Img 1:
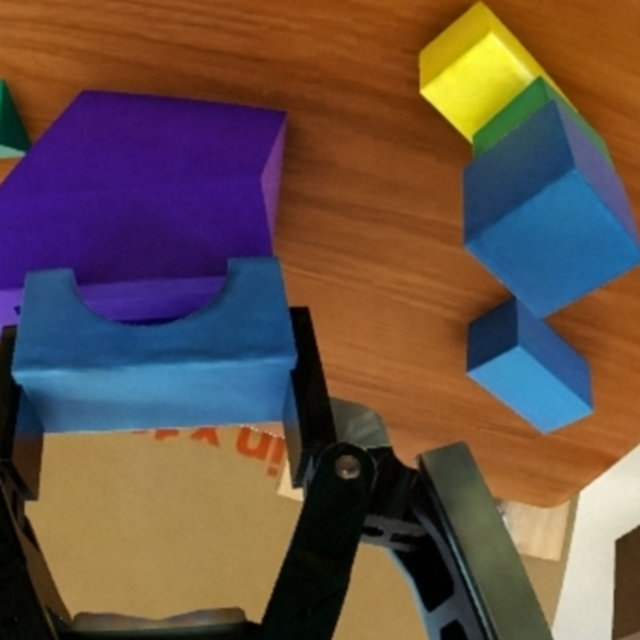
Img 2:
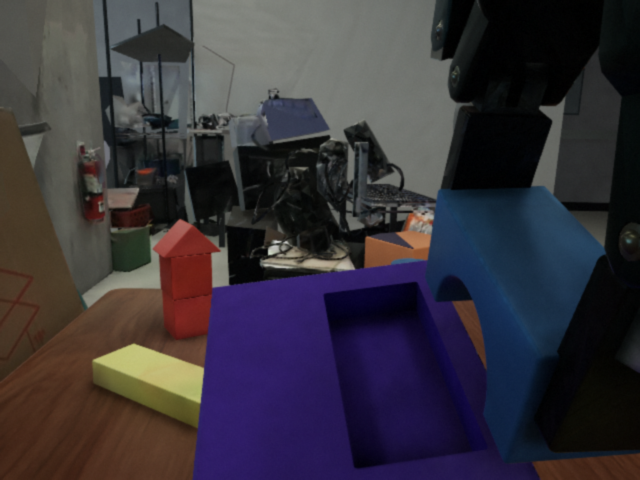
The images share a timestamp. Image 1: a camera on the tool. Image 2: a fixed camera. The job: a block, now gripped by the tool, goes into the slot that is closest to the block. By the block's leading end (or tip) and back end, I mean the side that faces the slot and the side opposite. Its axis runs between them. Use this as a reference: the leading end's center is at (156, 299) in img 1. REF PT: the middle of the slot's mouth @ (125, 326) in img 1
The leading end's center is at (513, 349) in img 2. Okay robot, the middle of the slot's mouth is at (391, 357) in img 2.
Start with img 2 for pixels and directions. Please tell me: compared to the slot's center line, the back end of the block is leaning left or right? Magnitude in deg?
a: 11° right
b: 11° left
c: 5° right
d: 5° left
c
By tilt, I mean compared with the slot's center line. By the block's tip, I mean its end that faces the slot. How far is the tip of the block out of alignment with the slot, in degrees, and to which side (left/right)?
5 degrees, left
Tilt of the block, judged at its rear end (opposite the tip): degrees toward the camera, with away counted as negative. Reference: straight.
-2°
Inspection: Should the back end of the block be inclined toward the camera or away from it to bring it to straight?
The back end should be inclined 2° toward the camera.
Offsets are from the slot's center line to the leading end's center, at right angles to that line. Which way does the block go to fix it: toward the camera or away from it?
Away from the camera, 1.2 mm.
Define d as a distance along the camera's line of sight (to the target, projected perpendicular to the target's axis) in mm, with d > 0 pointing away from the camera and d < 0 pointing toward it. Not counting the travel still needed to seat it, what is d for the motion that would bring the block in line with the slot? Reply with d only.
1.2
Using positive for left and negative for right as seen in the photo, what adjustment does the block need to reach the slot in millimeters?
+30.1 mm
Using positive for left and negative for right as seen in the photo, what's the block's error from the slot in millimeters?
-30.1 mm
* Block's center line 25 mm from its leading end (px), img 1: (157, 385)
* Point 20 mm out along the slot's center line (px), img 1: (124, 386)
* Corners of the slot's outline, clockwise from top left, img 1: (12, 306), (228, 291), (228, 345), (40, 356)
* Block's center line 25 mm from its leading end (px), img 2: (538, 266)
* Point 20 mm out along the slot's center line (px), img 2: (391, 300)
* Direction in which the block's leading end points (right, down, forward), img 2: [-0.01, 0.84, 0.55]
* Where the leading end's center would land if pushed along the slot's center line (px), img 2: (509, 376)
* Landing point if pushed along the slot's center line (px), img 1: (155, 269)
